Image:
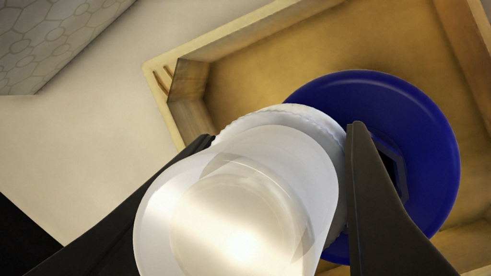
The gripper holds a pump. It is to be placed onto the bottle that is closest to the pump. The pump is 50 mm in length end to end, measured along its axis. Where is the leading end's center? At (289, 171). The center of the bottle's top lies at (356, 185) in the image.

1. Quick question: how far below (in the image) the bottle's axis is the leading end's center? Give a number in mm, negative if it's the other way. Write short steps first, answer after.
Leading end at (289, 171), bottle at (356, 185)
Gap along the axis ≈ 9.3 mm
Pushed straight on, it lands at (293, 164)
Its miss has a component of 18.8 px up in the image
Scale that way ≈ 4.53 px/mm
Offset = 18.8 / 4.53 = 4.2 mm
=> -4.2
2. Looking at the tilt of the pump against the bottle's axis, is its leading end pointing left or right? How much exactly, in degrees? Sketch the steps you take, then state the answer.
Leading end at (289, 171)
50 mm back along its center line: (219, 248)
If it were straight, that would be at (241, 244)
The difference has a component of 23.0 px left
At about 8.76 px/mm, that's 23.0 / 8.76 = 2.6 mm
Its rear end leans asin(2.6 / 50) = 3° that way, so its leading end points right
=> 3° right
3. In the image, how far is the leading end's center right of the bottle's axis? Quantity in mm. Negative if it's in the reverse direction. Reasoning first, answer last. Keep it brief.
Leading end at (289, 171), bottle at (356, 185)
Gap along the axis ≈ 9.3 mm
Pushed straight on, it lands at (293, 164)
Its miss has a component of 63.6 px left
Scale that way ≈ 4.64 px/mm
Offset = 63.6 / 4.64 = 13.7 mm
=> -13.7
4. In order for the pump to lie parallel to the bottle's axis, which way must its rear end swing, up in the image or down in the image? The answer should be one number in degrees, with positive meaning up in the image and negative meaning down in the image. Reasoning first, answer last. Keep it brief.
Leading end at (289, 171)
50 mm back along its center line: (219, 248)
If it were straight, that would be at (241, 244)
The difference has a component of 5.4 px down in the image
At about 8.71 px/mm, that's 5.4 / 8.71 = 0.6 mm
Its rear end leans asin(0.6 / 50) = 1° that way, so its leading end points up in the image
=> 1
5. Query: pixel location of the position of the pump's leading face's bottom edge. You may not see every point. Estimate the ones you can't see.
(288, 238)
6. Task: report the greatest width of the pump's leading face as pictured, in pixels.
138
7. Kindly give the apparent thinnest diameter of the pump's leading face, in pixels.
132
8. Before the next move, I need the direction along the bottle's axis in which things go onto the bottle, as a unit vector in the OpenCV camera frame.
[0.18, -0.10, 0.98]
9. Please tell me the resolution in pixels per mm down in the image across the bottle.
4.6
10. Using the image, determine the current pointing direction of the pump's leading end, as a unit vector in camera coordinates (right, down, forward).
[0.24, -0.11, 0.97]
